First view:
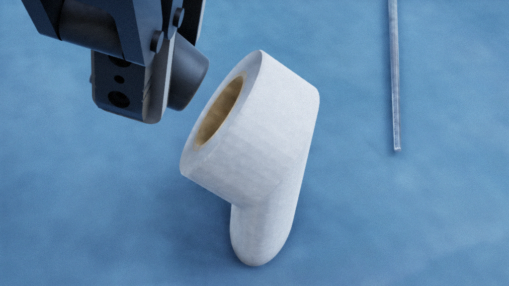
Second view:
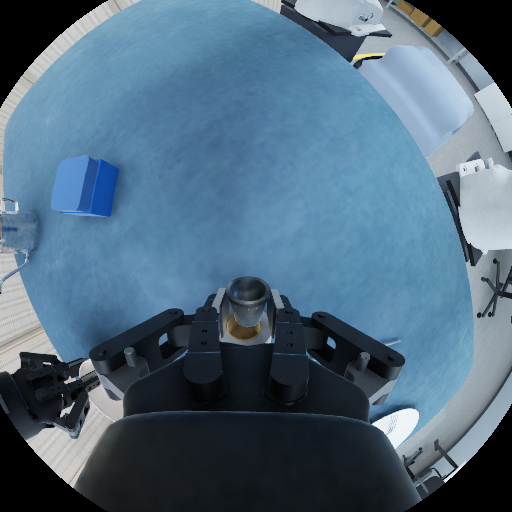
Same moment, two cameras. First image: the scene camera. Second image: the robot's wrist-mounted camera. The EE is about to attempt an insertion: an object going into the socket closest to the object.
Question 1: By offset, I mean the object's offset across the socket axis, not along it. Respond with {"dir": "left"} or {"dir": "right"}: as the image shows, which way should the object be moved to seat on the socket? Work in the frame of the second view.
{"dir": "left"}

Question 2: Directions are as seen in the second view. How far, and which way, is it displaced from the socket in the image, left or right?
3.6 mm right

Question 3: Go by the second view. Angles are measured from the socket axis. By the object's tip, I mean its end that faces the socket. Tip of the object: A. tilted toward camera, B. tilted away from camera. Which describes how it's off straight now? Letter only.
A

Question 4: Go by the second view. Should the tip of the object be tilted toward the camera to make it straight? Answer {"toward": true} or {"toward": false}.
{"toward": false}

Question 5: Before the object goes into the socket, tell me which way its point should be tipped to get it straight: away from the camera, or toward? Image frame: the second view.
Away
